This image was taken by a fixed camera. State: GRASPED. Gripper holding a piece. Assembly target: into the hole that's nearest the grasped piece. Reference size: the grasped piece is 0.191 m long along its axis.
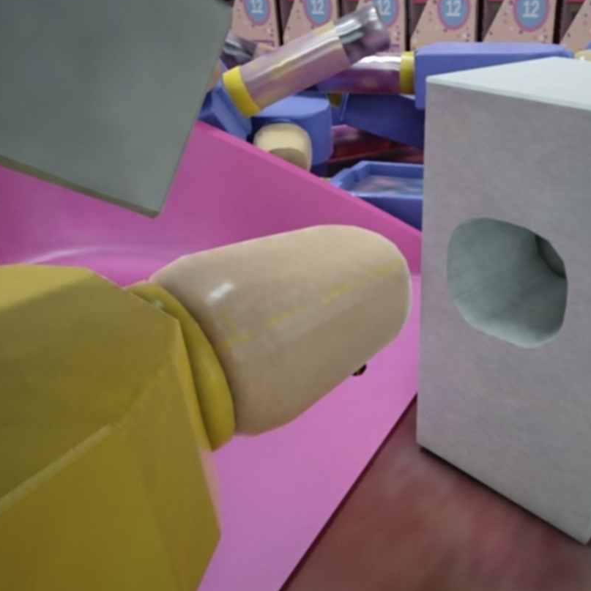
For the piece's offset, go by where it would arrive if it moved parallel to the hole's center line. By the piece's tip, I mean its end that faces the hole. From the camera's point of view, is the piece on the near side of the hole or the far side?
The far side.
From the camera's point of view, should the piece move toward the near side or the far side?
Toward the near side.
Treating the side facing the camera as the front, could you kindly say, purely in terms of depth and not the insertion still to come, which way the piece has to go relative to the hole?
Toward the front
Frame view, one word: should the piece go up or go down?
down
